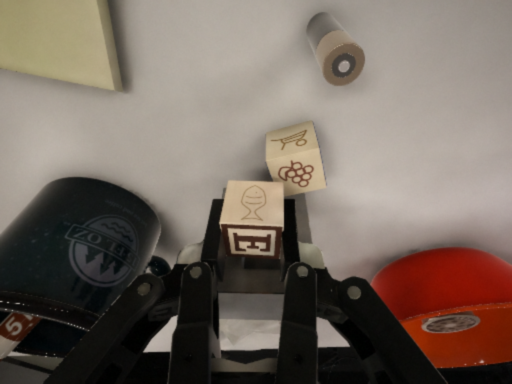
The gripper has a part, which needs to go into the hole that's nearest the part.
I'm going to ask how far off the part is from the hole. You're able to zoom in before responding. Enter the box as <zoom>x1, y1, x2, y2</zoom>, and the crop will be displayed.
<zoom>190, 160, 350, 320</zoom>
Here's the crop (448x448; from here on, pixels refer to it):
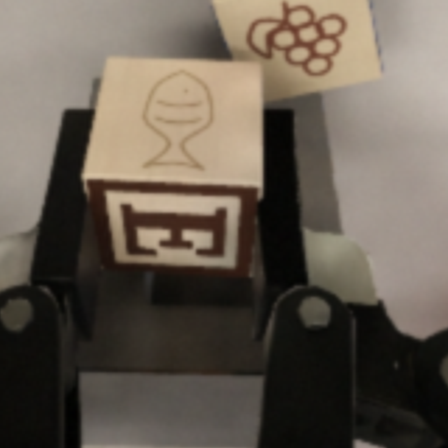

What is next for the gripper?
Shift the part 8.0 mm to the right. Then push it straight in.

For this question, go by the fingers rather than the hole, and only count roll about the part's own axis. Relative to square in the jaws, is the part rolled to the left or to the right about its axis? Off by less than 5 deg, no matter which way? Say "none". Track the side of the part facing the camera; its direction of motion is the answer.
none

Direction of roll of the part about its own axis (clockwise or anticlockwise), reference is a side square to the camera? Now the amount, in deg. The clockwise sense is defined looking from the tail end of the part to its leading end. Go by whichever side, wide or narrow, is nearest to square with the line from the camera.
clockwise, 5 deg
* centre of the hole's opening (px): (219, 240)
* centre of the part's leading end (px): (181, 211)
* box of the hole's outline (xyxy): [142, 182, 298, 308]
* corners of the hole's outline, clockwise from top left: (152, 182), (287, 184), (298, 308), (142, 305)
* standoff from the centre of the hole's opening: 11.4 mm
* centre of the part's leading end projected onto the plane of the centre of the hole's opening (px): (182, 242)
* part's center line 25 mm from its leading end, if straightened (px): (177, 128)
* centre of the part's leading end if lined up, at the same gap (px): (220, 209)
